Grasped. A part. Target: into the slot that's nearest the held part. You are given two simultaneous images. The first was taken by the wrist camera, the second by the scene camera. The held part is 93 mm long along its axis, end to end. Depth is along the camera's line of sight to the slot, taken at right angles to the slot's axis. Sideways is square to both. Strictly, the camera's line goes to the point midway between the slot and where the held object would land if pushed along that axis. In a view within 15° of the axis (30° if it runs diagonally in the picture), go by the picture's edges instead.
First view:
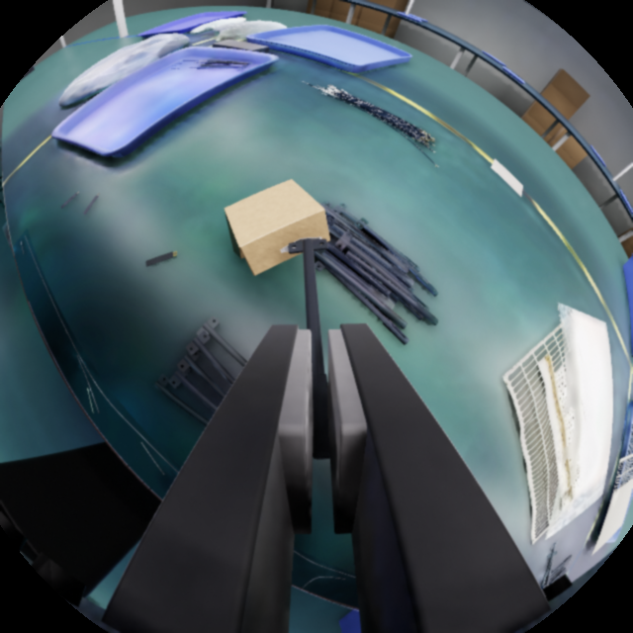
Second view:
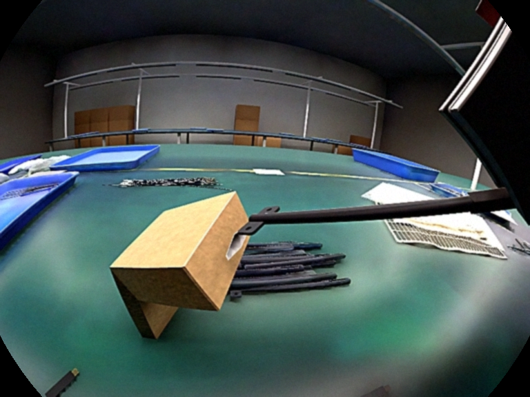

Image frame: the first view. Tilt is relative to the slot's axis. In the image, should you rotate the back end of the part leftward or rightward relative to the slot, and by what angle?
Rightward, 18.8°

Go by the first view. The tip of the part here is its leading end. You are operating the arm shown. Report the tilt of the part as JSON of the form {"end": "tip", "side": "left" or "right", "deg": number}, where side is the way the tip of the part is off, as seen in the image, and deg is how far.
{"end": "tip", "side": "right", "deg": 18.8}

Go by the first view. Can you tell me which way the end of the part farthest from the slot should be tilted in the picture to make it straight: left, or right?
Right

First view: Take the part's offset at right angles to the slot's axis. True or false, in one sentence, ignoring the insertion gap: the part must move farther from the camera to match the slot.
True, it must move farther from the camera.

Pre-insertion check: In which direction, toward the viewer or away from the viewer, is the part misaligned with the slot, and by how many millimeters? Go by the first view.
Toward the viewer, 7.1 mm

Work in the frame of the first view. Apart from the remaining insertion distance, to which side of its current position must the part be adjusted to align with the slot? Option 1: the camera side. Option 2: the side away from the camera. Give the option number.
2
